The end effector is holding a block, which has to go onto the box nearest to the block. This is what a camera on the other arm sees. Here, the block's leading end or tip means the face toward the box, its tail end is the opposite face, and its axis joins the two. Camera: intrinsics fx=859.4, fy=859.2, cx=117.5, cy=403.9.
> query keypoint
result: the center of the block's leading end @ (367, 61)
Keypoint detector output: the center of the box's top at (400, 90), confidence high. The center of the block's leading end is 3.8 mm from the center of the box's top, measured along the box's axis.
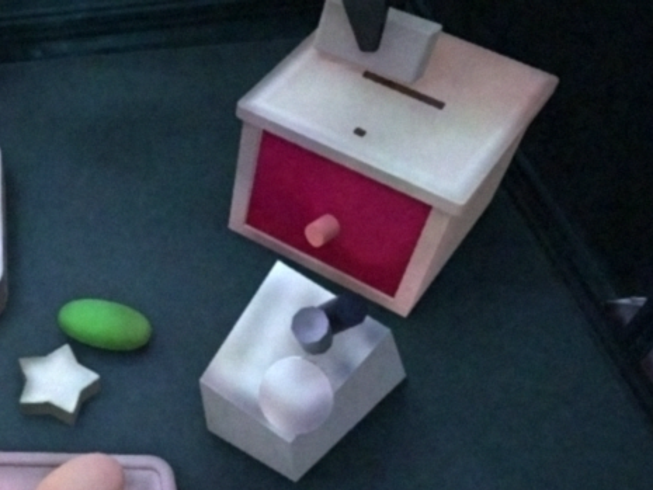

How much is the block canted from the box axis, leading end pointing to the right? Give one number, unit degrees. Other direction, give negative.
-3
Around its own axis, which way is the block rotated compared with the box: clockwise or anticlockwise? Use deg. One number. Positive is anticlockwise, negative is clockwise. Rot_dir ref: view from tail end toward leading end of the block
2
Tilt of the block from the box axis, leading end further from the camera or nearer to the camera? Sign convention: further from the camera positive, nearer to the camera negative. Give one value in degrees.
-15
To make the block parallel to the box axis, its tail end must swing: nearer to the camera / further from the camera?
Nearer
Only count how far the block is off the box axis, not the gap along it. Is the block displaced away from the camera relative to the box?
Yes
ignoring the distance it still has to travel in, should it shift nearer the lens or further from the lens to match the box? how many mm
nearer the lens, 16.8 mm
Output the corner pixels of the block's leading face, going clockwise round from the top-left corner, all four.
(311, 48), (325, 39), (424, 75), (412, 85)
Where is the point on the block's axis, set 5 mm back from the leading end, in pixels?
(369, 54)
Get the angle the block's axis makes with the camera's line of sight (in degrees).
71°
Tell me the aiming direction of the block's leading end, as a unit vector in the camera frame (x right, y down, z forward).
[-0.14, 0.72, 0.68]
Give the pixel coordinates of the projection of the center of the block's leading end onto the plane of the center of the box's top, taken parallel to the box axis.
(365, 66)
